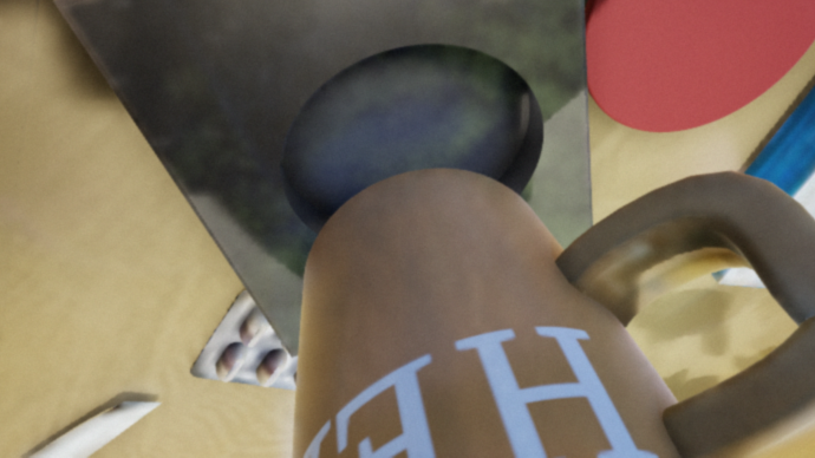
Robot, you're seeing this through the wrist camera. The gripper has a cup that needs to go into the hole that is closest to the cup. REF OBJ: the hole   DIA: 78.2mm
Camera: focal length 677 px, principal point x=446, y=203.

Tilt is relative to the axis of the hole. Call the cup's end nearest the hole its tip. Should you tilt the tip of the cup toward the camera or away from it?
toward
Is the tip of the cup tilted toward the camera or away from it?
away
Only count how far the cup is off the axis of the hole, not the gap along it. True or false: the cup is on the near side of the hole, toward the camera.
False
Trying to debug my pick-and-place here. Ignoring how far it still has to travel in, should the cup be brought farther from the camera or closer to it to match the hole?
Closer
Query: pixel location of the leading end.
x=426, y=269
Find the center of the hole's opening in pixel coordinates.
x=417, y=162
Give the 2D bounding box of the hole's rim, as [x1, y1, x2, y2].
[280, 43, 543, 254]
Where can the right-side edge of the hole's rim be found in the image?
x=543, y=123
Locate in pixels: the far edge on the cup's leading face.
x=452, y=348
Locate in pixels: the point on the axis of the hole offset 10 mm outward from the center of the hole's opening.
x=424, y=184
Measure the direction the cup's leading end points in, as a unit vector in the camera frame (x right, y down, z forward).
[-0.21, -0.53, 0.82]
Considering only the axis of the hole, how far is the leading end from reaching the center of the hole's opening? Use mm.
12.9 mm
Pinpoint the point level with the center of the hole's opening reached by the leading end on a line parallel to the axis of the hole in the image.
x=417, y=240
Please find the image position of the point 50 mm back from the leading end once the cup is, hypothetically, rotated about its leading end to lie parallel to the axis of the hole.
x=468, y=410
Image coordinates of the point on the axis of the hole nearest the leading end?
x=426, y=191
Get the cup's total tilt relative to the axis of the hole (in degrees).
11°
